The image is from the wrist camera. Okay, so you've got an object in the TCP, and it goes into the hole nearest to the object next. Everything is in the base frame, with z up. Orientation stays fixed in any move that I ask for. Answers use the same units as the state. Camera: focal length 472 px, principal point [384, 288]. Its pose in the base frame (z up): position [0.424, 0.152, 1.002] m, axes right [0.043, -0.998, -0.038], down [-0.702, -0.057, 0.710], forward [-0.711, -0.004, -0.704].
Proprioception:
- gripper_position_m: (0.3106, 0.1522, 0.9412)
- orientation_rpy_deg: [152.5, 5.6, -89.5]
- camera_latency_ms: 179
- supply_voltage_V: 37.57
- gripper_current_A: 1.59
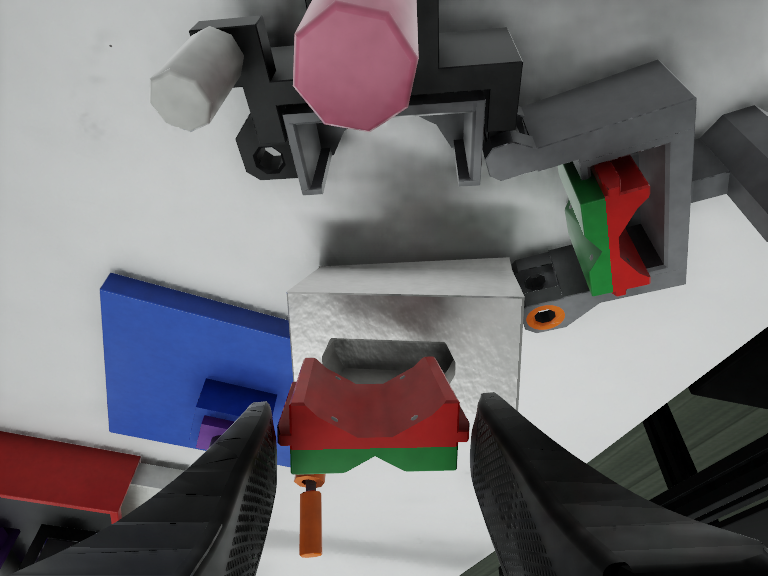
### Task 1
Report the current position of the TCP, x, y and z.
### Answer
(0.3106, 0.1522, 0.9412)

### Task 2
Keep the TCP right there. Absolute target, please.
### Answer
(0.3106, 0.1522, 0.9412)

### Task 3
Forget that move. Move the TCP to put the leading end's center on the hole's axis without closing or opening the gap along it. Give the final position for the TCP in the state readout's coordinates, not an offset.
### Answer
(0.3080, 0.1498, 0.9431)
